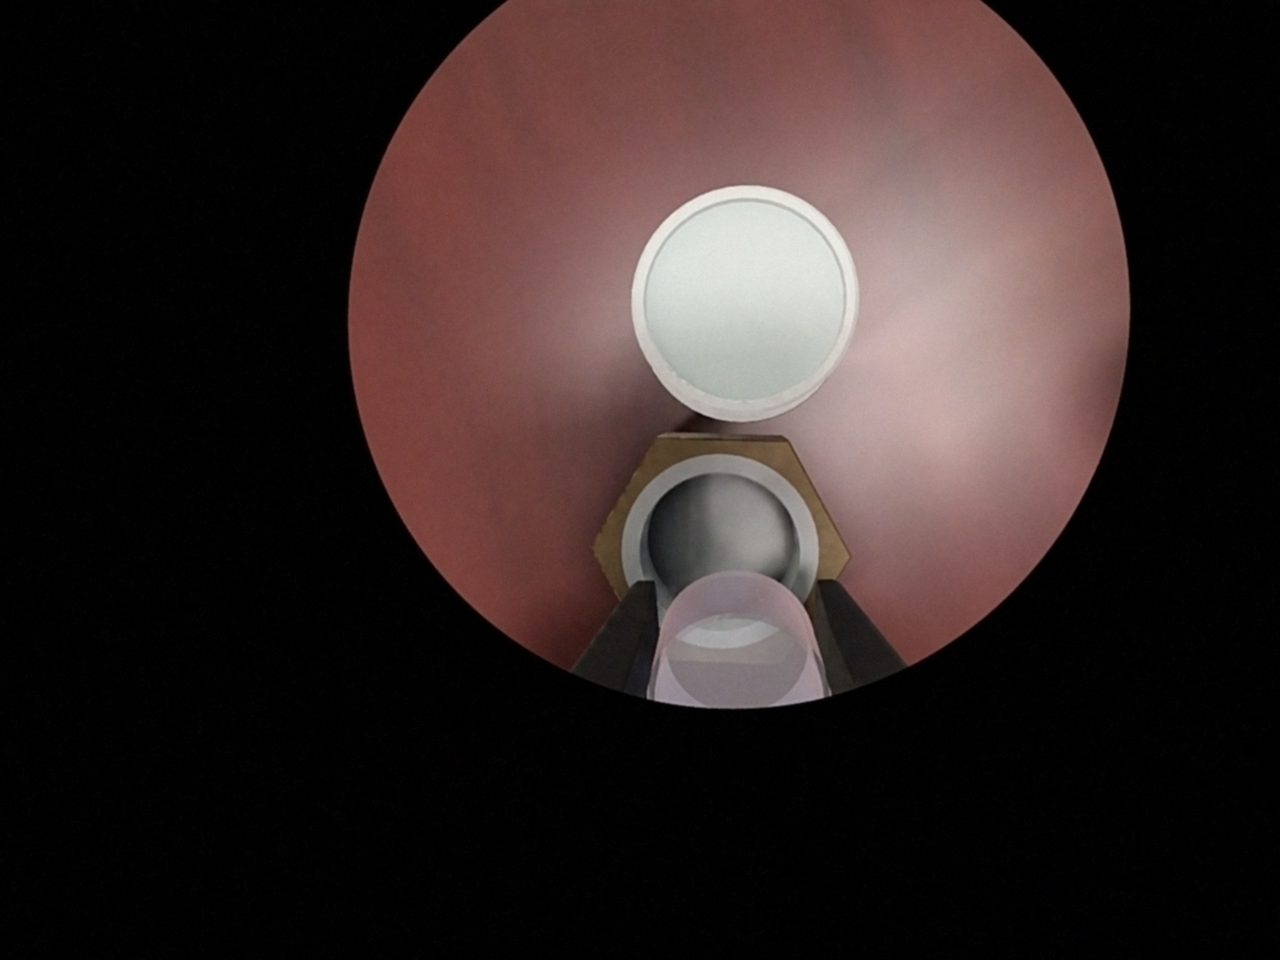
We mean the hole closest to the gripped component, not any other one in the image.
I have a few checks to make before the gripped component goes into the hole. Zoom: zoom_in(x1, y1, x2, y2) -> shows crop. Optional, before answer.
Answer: zoom_in(540, 370, 1030, 860)
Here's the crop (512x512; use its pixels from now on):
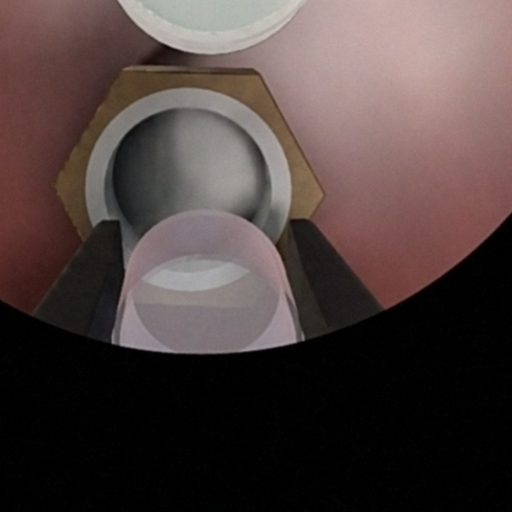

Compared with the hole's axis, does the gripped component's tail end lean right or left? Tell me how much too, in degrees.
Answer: Right, 1 deg

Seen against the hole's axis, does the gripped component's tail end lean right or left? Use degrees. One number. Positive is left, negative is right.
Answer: -1

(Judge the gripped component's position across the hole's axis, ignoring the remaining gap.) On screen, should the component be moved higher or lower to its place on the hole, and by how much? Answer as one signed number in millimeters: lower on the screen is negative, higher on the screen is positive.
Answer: +14 mm

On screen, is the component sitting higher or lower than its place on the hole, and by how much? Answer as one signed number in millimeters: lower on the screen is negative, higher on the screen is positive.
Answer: -14 mm

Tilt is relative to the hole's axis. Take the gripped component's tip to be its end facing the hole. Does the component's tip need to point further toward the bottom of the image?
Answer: Yes
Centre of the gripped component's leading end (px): (205, 287)
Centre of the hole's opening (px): (187, 190)
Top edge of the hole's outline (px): (187, 106)
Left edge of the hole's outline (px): (103, 189)
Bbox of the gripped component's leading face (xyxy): [124, 209, 286, 363]
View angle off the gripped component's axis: 18 deg
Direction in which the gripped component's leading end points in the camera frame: [0.09, -0.14, 0.99]

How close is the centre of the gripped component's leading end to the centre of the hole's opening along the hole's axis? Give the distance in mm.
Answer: Hard to tell from nearly end-on: probably 5 to 21 mm. A side view would help.
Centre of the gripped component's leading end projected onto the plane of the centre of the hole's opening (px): (205, 272)
